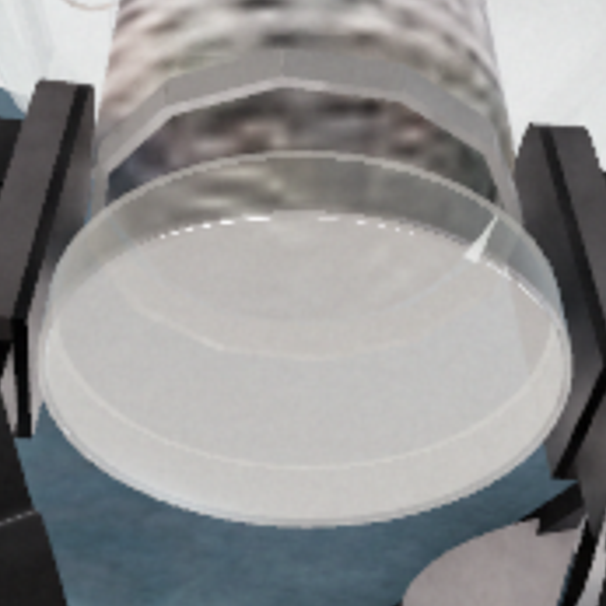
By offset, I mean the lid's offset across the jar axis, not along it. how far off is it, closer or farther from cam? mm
farther, 4.3 mm
